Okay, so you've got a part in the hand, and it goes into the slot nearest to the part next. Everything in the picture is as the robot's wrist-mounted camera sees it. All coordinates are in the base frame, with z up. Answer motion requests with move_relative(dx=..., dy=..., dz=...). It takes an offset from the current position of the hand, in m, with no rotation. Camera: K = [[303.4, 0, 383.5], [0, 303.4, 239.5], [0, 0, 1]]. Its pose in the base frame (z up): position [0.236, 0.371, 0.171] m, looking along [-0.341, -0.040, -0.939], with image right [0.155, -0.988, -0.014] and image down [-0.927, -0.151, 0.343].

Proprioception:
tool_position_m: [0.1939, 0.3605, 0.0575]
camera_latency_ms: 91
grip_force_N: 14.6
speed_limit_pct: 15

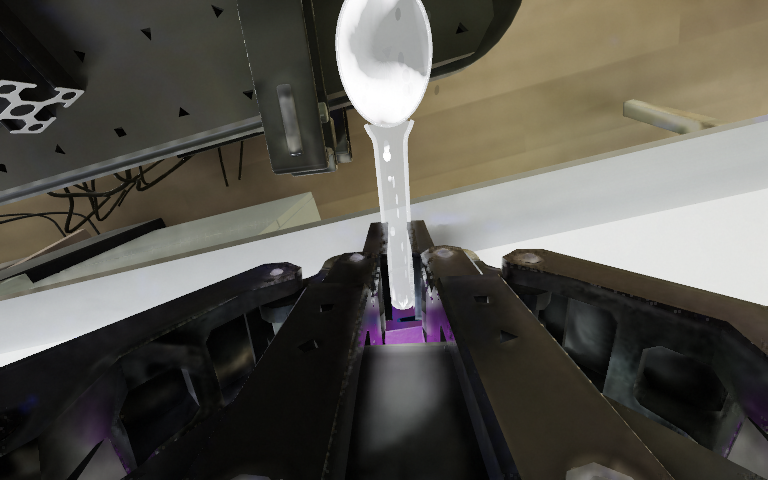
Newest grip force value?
14.6 N
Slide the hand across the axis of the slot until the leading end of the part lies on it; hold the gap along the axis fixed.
move_relative(dx=0.0011, dy=-0.0031, dz=0.0018)
